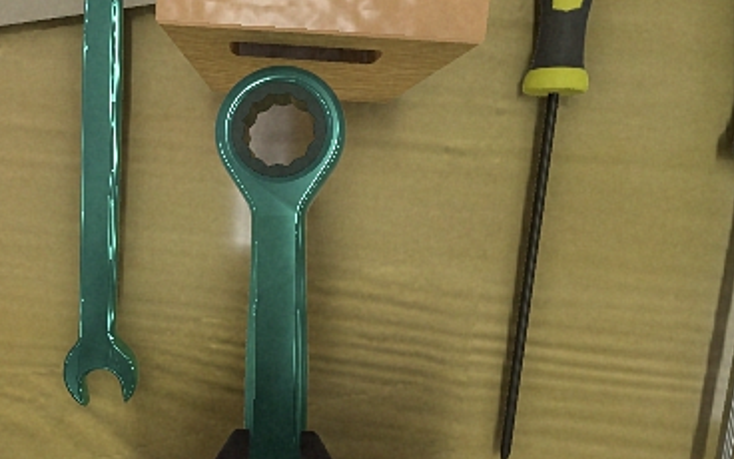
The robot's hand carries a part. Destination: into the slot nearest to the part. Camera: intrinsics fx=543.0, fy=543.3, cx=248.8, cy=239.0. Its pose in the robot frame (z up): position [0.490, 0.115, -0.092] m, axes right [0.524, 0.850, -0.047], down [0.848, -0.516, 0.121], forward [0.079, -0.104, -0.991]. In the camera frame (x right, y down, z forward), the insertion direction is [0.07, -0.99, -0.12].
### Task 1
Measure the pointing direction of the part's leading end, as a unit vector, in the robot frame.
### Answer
[-0.84, 0.53, -0.14]
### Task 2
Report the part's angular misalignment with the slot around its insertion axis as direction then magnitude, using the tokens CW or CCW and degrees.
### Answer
CCW 7
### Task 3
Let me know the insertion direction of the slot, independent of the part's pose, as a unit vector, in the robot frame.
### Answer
[-0.81, 0.58, 0.00]
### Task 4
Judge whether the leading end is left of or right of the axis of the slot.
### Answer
left
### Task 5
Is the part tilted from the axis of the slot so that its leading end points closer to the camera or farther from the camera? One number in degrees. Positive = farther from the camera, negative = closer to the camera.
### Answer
8
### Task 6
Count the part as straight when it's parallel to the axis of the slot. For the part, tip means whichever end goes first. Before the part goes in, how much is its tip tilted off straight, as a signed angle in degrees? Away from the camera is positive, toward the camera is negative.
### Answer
+8°
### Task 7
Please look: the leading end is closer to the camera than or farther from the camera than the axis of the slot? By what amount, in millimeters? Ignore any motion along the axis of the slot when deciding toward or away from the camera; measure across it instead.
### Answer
closer, 4 mm
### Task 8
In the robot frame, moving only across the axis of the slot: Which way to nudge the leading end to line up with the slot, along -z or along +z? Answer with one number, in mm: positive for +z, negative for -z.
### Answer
-3
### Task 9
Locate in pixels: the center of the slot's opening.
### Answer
(304, 53)
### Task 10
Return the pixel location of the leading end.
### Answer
(281, 69)
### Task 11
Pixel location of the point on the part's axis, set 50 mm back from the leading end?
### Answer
(277, 324)
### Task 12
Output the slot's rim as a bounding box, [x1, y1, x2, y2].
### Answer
[226, 40, 385, 64]
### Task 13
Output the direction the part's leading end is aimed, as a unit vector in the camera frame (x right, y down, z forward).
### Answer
[0.02, -1.00, 0.02]
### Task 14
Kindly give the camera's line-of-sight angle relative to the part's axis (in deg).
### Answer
71 deg
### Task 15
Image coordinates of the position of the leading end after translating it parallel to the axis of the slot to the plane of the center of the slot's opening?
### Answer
(283, 48)
